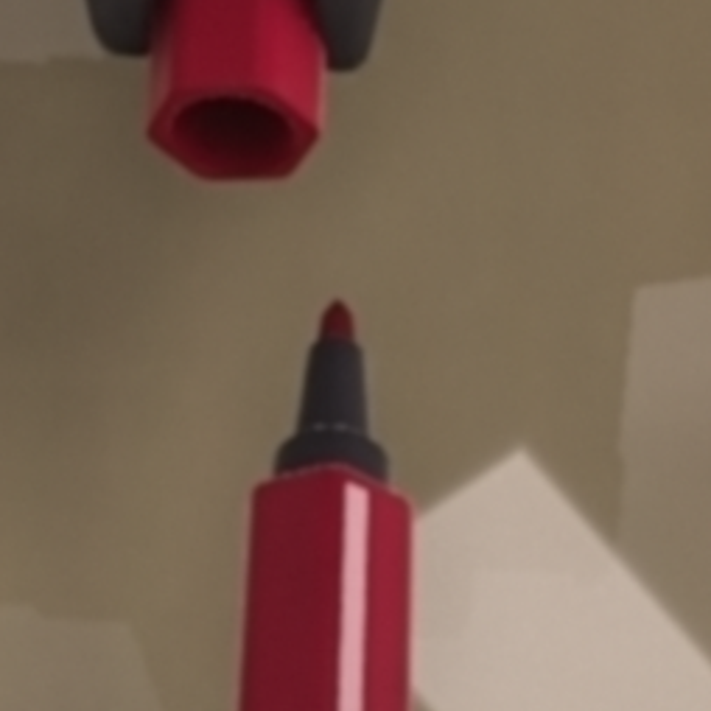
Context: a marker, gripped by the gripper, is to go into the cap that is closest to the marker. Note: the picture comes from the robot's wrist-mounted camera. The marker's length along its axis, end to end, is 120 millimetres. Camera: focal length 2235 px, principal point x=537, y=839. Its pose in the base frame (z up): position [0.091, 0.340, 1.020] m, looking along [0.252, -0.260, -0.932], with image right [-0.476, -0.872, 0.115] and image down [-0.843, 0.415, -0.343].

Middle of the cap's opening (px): x=233, y=136
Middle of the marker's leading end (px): x=338, y=299
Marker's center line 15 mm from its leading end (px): x=331, y=484
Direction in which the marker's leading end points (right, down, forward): [-0.02, -0.87, 0.49]
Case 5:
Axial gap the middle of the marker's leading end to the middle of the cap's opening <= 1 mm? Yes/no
No
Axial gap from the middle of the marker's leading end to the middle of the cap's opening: 12 mm
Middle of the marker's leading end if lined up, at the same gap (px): x=226, y=290
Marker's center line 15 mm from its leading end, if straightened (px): x=332, y=508
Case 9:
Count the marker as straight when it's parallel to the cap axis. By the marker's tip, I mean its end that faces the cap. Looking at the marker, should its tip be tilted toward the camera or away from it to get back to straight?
toward
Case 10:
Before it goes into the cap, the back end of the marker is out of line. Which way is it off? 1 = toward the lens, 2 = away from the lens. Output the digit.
1
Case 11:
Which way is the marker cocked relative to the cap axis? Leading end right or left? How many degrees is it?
1° right
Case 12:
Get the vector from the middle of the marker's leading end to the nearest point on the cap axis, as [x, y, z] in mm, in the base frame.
[3.4, 6.3, 0.3]
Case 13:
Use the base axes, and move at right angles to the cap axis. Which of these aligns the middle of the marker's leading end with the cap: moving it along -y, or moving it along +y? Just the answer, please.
+y
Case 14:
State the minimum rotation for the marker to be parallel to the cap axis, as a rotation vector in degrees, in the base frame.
[-5, -9, 1]
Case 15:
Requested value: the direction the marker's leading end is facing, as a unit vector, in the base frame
[0.87, -0.48, -0.16]
